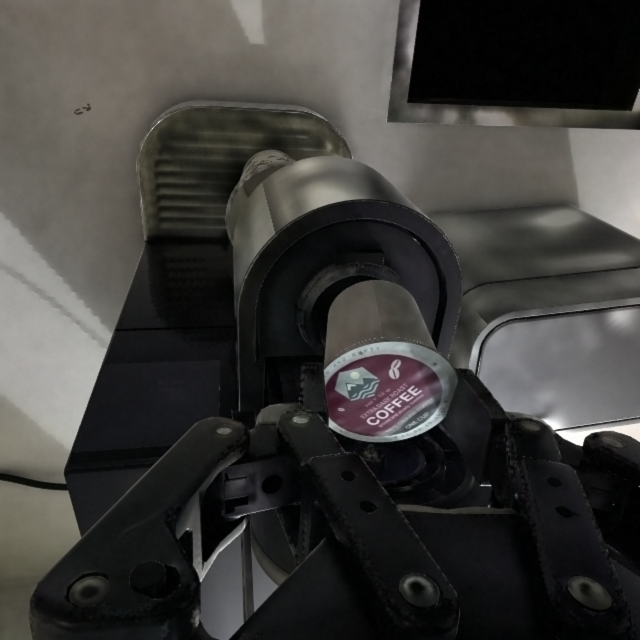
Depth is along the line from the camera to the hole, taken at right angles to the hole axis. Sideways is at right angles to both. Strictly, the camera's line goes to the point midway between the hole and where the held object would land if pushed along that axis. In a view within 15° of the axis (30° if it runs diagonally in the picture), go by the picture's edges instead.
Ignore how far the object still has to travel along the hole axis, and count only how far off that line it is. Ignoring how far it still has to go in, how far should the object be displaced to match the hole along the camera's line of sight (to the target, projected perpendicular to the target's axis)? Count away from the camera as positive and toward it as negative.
+22 mm
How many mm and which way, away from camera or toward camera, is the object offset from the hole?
22 mm toward the camera.
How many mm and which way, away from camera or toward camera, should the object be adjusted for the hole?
22 mm away from the camera.
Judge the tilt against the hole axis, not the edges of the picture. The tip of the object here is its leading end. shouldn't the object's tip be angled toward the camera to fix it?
no
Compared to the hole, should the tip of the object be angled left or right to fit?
Left.
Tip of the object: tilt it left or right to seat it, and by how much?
Left by 11.1°
